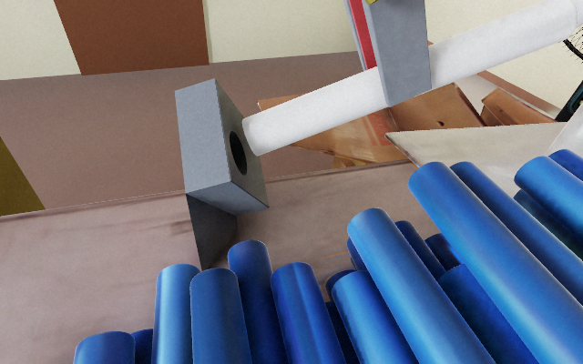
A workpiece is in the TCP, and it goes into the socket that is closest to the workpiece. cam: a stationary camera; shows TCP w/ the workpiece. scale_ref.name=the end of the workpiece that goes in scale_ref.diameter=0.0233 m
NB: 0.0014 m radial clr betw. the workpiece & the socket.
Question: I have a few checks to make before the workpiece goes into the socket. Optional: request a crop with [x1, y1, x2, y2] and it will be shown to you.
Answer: [200, 30, 420, 250]
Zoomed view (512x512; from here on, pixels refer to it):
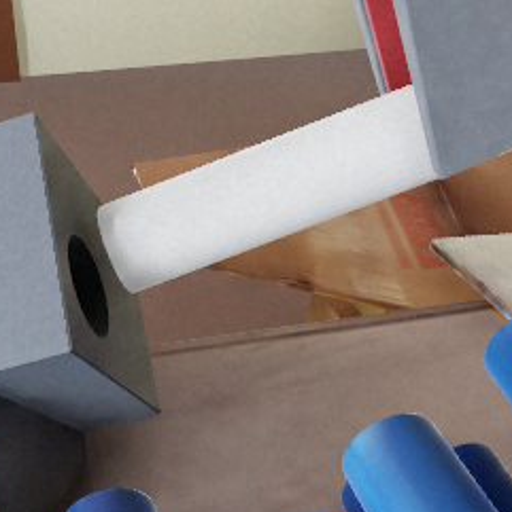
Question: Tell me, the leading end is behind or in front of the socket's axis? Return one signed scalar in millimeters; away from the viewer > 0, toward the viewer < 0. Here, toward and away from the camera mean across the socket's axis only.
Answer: 8.9
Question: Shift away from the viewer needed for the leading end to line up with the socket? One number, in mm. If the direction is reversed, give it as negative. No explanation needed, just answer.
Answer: -8.9
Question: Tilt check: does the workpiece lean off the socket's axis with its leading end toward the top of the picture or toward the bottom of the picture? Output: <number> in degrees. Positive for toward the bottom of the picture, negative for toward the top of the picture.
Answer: 5
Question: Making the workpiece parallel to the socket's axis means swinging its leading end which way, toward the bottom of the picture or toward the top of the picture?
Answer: up
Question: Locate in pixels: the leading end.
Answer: (114, 251)
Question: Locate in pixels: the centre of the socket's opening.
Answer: (89, 286)
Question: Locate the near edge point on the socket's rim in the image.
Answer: (75, 291)
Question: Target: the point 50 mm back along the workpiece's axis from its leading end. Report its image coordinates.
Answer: (300, 180)
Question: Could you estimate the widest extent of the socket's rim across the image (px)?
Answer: 107 px
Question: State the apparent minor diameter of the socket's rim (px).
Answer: 28 px
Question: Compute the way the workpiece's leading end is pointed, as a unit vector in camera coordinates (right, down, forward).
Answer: [-0.94, 0.34, 0.10]
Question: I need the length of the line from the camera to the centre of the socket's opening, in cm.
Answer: 18.4 cm
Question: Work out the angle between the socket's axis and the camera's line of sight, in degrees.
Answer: 75°
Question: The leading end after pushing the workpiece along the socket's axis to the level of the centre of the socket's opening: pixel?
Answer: (90, 258)
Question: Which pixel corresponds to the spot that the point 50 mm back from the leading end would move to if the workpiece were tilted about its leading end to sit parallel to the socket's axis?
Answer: (306, 196)
